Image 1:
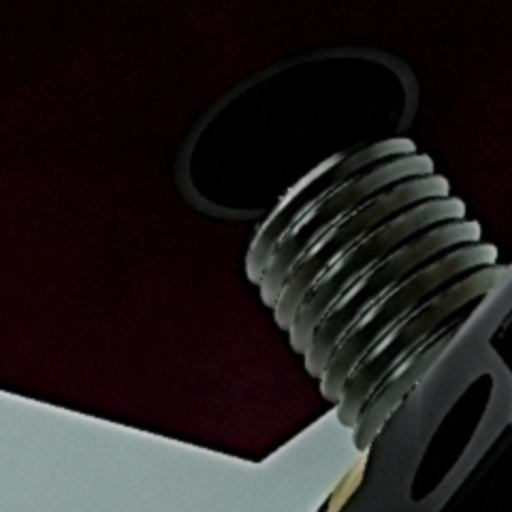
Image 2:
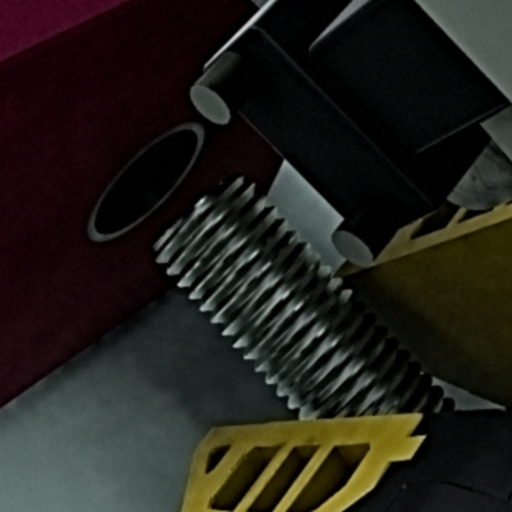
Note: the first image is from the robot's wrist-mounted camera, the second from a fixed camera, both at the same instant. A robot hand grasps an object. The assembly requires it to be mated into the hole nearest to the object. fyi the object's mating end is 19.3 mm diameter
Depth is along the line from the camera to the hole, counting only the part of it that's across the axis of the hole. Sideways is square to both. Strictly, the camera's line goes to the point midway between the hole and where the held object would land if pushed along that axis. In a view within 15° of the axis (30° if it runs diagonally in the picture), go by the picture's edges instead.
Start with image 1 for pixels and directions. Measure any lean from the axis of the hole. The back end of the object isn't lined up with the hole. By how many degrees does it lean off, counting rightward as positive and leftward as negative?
+10.3°
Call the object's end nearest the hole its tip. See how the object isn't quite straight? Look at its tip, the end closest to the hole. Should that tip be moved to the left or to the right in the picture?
Right
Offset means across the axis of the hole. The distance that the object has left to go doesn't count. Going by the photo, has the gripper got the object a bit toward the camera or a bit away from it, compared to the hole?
A bit toward the camera, 3 mm.
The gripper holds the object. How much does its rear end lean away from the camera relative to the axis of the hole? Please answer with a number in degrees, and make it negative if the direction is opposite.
+10.5
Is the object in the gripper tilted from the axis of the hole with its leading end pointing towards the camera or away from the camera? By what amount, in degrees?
10.5° towards
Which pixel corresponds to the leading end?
(325, 198)
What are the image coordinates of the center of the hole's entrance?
(300, 136)
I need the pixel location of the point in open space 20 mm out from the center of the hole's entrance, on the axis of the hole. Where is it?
(376, 311)
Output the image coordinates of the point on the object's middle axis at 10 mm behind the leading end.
(386, 286)
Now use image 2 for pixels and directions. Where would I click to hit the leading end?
(194, 208)
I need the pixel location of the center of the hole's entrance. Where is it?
(147, 182)
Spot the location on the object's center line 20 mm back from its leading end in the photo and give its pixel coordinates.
(281, 303)
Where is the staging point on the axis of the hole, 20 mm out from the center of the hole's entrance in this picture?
(235, 268)
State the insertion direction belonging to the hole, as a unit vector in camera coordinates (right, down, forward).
[-0.71, -0.64, 0.30]
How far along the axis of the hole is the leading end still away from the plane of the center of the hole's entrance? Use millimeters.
9 mm
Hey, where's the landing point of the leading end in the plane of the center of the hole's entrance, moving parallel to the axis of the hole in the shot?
(154, 170)
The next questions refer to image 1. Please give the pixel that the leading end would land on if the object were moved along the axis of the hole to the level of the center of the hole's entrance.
(292, 122)
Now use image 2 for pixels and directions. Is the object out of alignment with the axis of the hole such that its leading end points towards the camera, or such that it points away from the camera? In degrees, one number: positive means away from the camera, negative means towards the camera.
-14.3
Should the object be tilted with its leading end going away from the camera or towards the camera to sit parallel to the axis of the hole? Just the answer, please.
Away
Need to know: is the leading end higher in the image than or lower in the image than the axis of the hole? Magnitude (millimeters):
2 mm higher
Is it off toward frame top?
Yes
